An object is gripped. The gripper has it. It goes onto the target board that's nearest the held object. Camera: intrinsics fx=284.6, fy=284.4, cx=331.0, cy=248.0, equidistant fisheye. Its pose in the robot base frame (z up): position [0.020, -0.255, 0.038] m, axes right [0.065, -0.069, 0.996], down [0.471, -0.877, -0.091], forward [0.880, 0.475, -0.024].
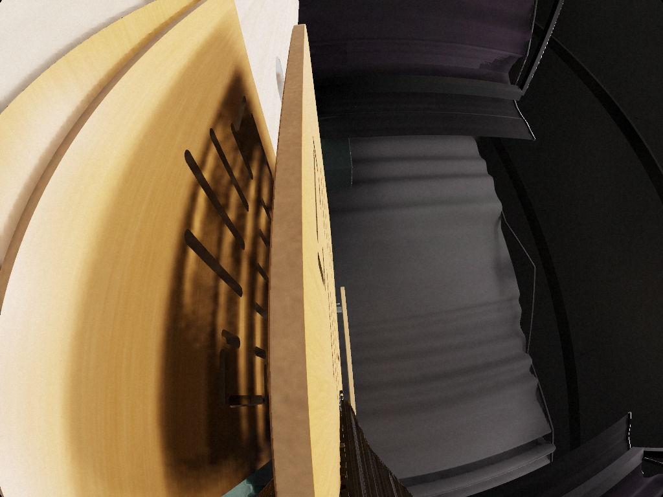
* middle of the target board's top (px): (251, 251)
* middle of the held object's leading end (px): (318, 273)
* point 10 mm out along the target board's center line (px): (280, 249)
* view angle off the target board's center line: 73°
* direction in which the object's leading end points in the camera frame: [-1.00, 0.09, 0.02]
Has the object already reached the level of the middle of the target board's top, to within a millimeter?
no
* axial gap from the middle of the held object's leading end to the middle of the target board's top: 21 mm
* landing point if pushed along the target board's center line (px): (265, 277)
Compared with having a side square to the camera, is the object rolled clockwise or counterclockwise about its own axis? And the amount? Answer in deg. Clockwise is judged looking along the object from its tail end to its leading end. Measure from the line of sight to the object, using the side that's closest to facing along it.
clockwise, 24°
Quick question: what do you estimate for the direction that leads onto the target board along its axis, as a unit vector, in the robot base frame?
[0.00, 0.00, -1.00]
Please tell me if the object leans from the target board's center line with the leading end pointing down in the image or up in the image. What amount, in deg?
0°
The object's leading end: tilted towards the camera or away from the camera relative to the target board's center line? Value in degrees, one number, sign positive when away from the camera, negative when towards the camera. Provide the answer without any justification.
0
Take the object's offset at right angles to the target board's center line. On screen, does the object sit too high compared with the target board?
No
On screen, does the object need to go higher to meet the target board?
Yes
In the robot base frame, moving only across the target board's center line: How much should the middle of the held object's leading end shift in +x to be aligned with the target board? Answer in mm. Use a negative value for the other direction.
-18
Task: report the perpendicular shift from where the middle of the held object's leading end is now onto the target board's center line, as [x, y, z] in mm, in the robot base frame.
[-18.2, 1.8, 0.0]
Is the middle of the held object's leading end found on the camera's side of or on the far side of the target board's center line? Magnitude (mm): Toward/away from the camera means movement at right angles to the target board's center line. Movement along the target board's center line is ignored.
far side, 16 mm
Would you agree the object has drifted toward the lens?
No
